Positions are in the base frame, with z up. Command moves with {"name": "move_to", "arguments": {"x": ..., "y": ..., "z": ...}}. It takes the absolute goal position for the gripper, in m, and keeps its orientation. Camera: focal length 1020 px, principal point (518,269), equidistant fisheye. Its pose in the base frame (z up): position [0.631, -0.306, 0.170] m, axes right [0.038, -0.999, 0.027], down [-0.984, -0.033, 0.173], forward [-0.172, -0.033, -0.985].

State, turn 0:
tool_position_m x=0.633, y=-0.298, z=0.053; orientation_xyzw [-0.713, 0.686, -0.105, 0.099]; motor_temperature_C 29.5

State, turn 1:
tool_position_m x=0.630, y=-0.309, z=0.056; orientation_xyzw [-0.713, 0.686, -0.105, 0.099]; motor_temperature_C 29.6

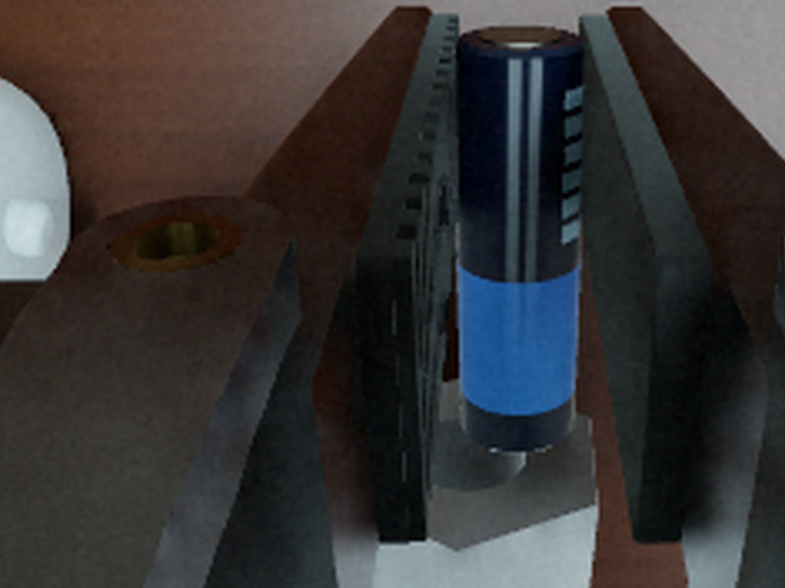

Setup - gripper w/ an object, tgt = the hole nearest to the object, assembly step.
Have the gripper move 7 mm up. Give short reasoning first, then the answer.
Now at x=0.630, y=-0.309, z=0.056
Move by x=0.000, y=0.000, z=0.007
x: 0.630 + 0.000 = 0.630
y: -0.309 + 0.000 = -0.309
z: 0.056 + 0.007 = 0.063
So: {"name": "move_to", "arguments": {"x": 0.630, "y": -0.309, "z": 0.063}}
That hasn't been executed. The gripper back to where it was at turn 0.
{"name": "move_to", "arguments": {"x": 0.633, "y": -0.298, "z": 0.053}}
